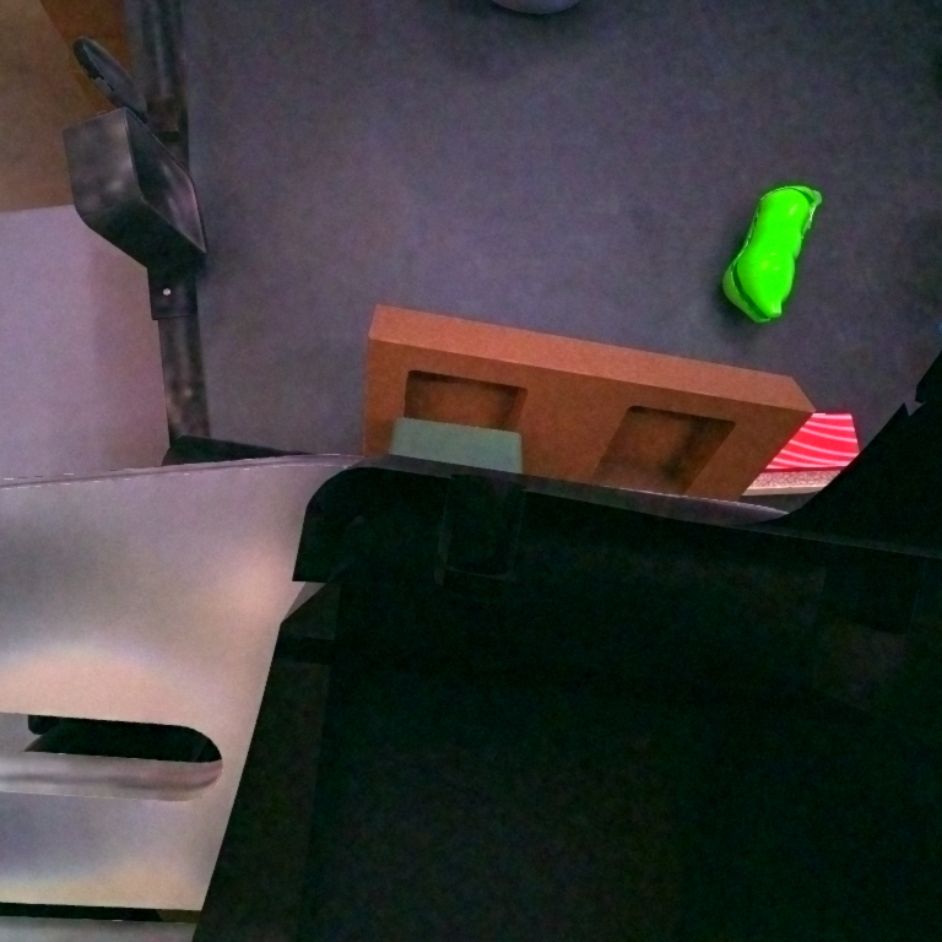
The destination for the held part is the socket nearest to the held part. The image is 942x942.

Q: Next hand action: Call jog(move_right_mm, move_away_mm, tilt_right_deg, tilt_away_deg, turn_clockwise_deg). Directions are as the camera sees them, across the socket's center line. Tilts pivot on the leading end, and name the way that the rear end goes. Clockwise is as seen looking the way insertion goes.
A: jog(1.8, -1.9, 1, -6, 2)

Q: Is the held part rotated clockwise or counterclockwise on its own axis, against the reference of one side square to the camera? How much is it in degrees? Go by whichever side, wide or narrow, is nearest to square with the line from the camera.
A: clockwise, 4°

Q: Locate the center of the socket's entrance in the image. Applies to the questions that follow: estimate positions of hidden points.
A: (459, 425)

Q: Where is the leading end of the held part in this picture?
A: (451, 463)

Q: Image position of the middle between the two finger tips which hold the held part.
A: (447, 506)

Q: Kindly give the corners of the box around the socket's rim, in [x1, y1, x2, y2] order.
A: [397, 368, 529, 471]

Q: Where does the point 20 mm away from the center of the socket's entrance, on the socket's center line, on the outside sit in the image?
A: (457, 467)

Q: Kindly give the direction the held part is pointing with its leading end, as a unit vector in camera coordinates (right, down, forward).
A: [0.04, -0.79, 0.62]

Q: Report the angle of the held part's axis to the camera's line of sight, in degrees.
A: 51°

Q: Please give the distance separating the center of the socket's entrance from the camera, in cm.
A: 16.8 cm

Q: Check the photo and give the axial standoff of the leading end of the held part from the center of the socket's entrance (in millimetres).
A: 17 mm

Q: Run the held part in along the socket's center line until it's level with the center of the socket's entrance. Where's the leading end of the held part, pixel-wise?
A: (453, 429)

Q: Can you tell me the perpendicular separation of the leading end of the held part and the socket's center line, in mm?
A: 3 mm

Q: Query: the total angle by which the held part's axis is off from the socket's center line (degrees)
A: 6°
